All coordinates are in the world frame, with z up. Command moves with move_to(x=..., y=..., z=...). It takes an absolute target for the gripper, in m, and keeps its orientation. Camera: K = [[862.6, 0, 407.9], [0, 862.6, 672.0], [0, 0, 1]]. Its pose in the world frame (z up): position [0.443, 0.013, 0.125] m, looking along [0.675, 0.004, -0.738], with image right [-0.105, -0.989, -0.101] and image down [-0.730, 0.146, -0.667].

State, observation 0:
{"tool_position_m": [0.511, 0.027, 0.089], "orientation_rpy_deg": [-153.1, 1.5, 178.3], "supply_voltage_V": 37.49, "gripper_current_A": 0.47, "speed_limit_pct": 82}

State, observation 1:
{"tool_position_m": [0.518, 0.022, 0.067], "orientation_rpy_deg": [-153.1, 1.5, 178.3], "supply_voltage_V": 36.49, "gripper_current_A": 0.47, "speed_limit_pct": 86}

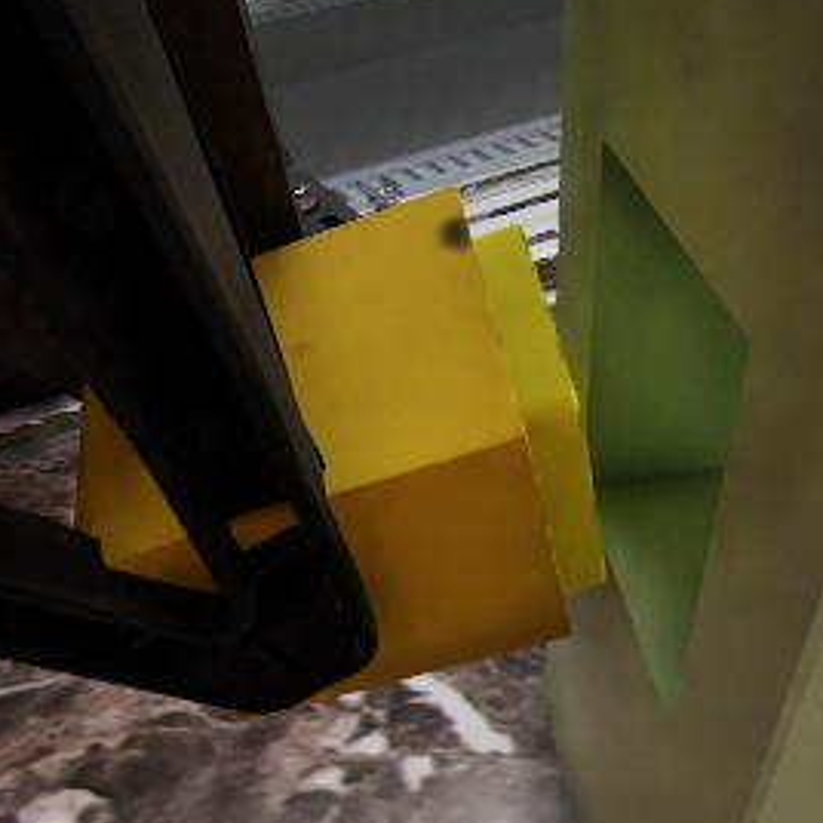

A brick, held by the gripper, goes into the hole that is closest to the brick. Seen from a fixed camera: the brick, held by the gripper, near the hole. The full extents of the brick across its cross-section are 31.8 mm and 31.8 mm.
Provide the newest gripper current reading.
0.47 A
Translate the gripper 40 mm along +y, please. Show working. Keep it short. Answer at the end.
Now at [0.518, 0.022, 0.067]
Move by [0.000, 0.040, 0.000]
x: 0.518 + 0.000 = 0.518
y: 0.022 + 0.040 = 0.062
z: 0.067 + 0.000 = 0.067
Final answer: move_to(x=0.518, y=0.062, z=0.067)
